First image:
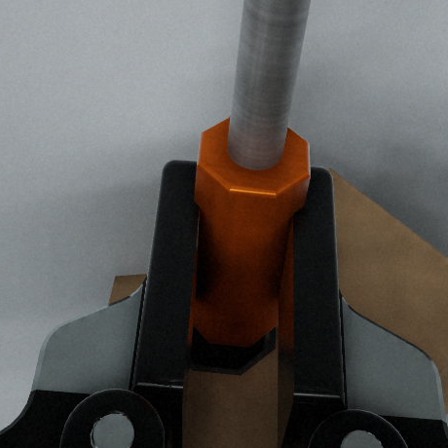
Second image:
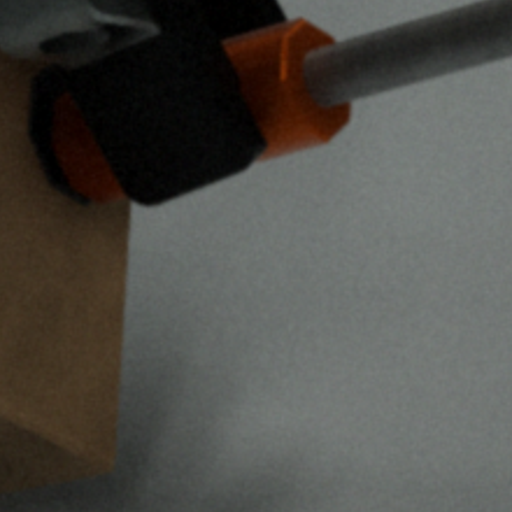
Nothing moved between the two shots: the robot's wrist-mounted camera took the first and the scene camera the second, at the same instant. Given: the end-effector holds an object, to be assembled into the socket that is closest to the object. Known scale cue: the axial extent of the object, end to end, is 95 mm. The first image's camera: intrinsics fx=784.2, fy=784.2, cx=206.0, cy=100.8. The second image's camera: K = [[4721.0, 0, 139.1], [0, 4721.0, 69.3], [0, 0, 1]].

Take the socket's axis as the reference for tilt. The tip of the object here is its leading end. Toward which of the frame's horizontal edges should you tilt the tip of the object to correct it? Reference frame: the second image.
Toward the top edge
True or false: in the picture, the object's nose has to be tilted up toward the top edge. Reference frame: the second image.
True
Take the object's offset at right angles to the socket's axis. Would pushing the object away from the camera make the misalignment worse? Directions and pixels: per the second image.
No
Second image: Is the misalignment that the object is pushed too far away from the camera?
No
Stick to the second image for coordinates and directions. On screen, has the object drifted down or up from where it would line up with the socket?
Down
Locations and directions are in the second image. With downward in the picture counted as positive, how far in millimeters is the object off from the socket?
+2.2 mm
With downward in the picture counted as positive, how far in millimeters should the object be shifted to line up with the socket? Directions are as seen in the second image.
-2.2 mm
